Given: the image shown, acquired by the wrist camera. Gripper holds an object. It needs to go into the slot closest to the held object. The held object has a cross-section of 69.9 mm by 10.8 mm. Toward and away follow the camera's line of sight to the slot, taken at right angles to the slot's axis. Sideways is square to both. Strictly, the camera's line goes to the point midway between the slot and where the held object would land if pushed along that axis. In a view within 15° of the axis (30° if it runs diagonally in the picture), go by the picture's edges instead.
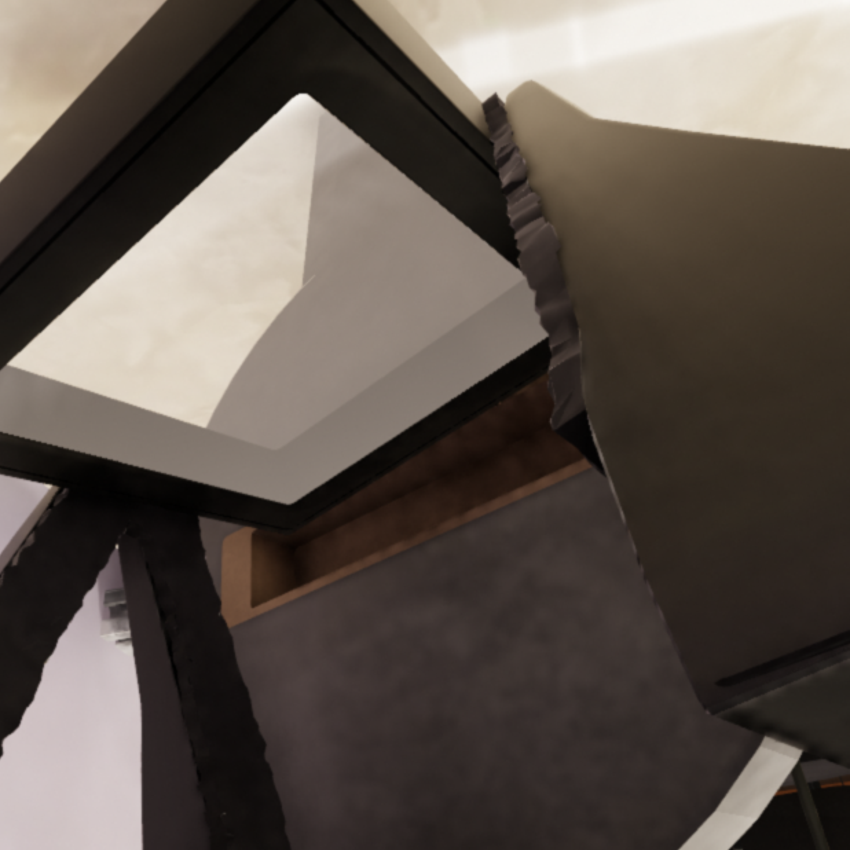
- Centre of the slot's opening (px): (401,496)
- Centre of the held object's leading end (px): (439,406)
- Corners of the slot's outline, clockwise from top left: (251,531), (583,360), (608,447), (250,609)
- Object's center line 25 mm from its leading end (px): (336,355)
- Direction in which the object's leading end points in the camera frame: [0.58, 0.25, 0.78]
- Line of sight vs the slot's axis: 44.8 deg
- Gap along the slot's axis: 11.0 mm
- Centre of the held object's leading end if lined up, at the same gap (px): (359,474)
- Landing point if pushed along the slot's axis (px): (479,432)
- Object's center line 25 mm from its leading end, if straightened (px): (330,332)

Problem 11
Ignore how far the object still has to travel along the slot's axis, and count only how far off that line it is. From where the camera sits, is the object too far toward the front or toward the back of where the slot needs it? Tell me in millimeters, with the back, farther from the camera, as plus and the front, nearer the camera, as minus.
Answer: -7.9 mm

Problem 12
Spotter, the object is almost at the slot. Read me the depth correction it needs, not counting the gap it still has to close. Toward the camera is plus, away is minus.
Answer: -7.9 mm

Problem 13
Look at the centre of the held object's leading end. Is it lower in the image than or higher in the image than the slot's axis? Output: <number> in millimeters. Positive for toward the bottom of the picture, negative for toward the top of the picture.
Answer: -15.9

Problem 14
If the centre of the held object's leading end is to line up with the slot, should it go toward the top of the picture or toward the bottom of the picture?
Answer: Down

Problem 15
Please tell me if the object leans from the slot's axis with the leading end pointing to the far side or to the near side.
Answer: Far side

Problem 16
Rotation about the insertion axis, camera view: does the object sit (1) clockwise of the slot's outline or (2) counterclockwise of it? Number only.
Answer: 2

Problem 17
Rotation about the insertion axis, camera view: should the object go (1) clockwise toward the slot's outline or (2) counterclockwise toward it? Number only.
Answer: 1

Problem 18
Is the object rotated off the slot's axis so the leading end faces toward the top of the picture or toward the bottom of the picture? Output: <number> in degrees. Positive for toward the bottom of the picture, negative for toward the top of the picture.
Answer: -5.6

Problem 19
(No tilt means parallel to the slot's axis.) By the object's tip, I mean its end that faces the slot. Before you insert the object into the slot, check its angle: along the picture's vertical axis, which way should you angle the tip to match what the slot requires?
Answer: Down
